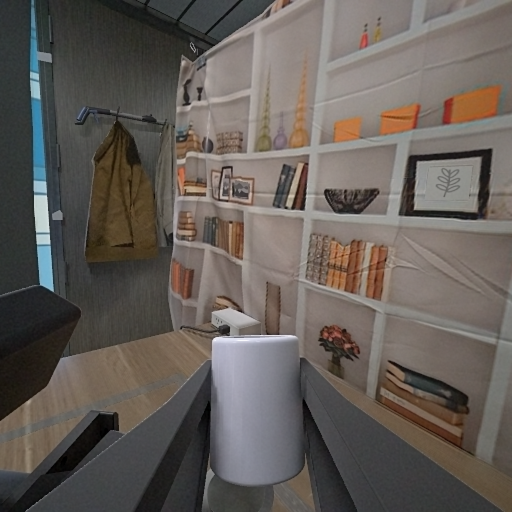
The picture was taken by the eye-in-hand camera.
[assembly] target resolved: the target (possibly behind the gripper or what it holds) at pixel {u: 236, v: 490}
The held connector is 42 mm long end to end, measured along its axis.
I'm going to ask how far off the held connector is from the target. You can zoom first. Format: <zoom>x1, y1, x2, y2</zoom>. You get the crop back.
<zoom>150, 212, 450, 512</zoom>
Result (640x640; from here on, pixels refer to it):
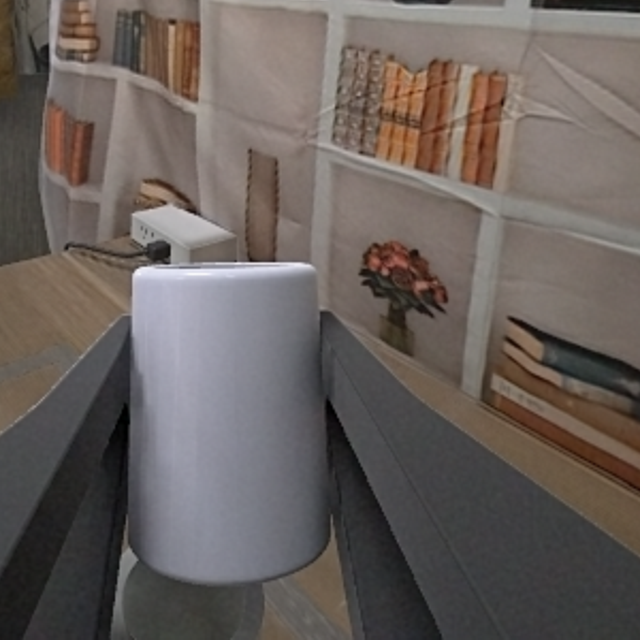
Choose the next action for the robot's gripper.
Swing the held connector's upper end 3° right and 23° toward the camera, pivoting on its lower end. Move the held connector 6.9 mm left and 3.0 mm toward the camera. Then slide it straight on.
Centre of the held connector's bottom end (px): (229, 532)
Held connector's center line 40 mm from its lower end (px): (225, 278)
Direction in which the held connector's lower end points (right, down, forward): [0.02, 0.97, -0.25]
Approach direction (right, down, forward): [-0.04, 0.99, 0.15]
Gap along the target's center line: 8.5 mm
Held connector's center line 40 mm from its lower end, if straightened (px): (240, 305)
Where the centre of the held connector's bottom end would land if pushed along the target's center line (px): (227, 577)
